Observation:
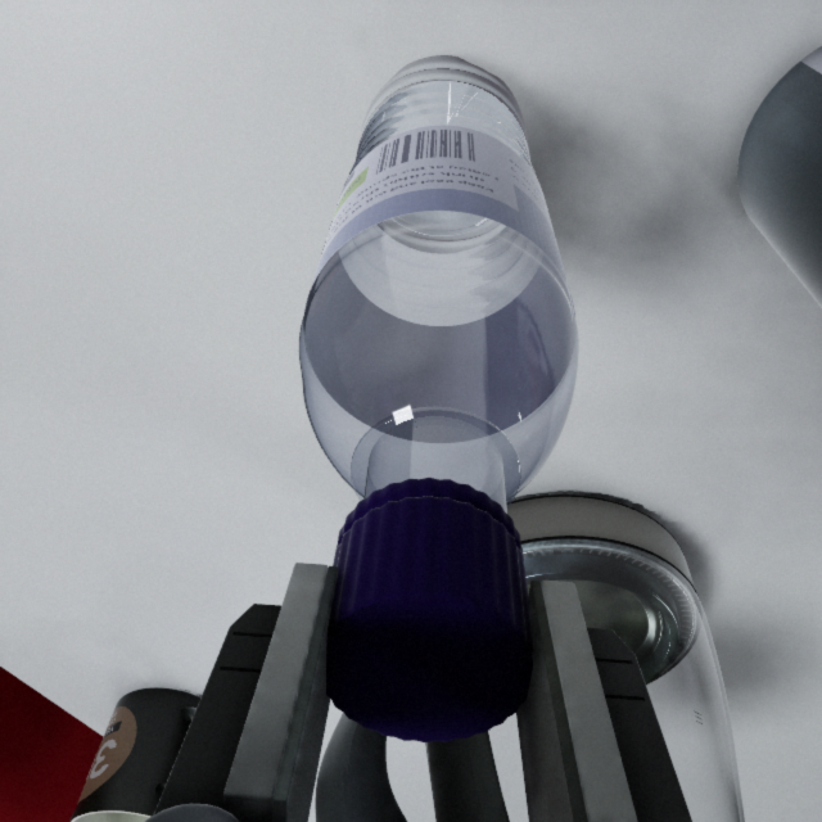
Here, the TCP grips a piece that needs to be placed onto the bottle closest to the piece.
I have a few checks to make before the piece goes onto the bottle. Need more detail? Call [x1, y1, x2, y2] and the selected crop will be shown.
[200, 310, 610, 720]
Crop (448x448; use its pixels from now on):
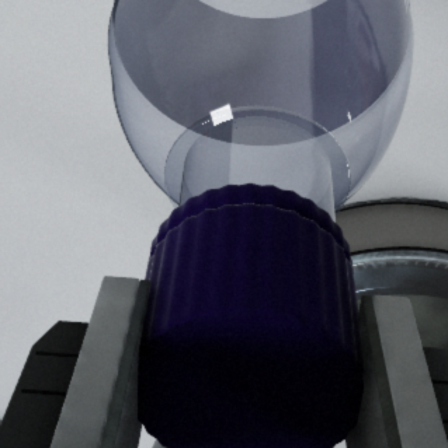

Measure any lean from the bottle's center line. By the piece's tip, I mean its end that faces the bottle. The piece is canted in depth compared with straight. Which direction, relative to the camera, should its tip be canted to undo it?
Toward the camera

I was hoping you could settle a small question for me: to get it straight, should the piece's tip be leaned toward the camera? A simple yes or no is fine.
Yes
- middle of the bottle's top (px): x=256, y=184
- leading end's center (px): x=250, y=262
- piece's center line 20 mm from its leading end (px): x=246, y=367
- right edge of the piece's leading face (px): x=351, y=265
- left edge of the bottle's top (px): x=162, y=181
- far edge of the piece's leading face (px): x=248, y=334
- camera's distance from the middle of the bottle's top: 13.2 cm
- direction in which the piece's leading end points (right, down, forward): [0.04, -0.51, 0.86]
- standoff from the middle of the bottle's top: 17.1 mm
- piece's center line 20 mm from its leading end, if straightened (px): x=246, y=380
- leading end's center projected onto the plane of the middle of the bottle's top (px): x=252, y=183
